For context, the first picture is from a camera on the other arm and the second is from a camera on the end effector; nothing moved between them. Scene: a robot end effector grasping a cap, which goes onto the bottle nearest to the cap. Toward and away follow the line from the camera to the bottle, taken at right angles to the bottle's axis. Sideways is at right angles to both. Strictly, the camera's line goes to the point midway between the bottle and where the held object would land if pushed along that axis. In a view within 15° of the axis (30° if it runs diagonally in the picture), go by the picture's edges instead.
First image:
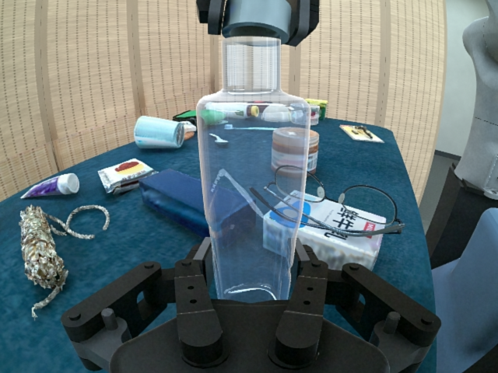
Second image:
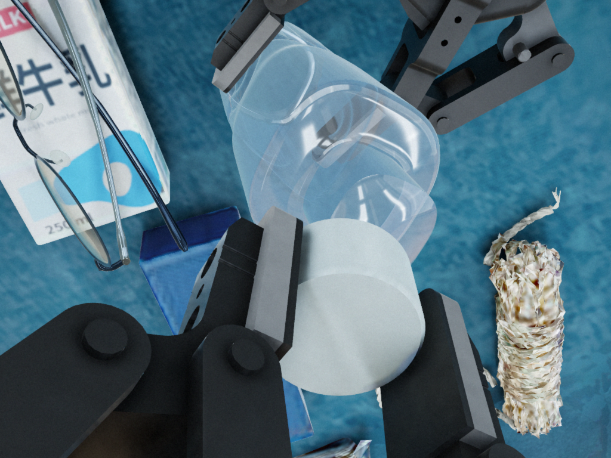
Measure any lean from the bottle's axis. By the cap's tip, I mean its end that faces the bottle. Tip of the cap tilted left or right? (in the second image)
Right

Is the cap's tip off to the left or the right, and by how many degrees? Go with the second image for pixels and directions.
The right, 13.3°

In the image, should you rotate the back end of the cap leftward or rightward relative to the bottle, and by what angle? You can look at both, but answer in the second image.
Rightward, 13.3°

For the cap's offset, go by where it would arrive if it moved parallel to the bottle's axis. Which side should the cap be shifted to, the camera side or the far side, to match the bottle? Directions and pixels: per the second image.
The camera side, 3.2 mm.

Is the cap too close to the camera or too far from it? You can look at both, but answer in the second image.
Too far

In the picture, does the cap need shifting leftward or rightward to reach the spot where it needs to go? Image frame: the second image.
It needs shifting rightward.
